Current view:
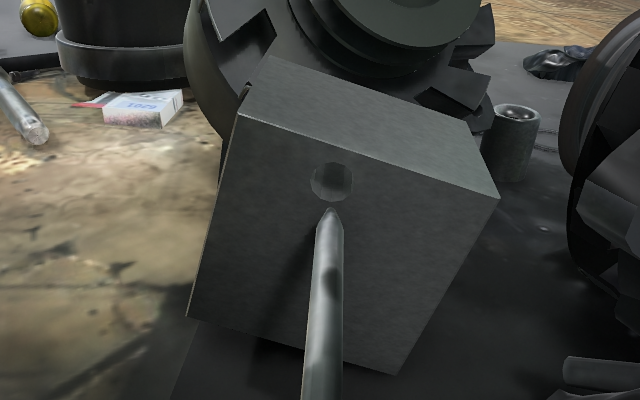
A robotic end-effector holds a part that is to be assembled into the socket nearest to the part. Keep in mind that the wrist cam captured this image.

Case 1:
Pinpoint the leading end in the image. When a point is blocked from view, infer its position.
(330, 210)
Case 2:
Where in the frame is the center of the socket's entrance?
(332, 182)
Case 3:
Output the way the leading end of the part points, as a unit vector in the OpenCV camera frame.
[0.04, -0.49, 0.87]
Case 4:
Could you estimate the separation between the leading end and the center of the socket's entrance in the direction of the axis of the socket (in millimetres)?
5.7
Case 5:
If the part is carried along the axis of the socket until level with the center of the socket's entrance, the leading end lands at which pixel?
(332, 199)
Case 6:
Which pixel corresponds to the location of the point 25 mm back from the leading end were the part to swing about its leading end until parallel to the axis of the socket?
(324, 274)
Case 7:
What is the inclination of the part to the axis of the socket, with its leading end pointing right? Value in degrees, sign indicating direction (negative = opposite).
-1
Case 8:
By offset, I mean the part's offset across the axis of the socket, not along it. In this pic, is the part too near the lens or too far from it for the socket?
Too far
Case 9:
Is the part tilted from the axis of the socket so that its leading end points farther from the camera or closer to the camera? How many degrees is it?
1° farther
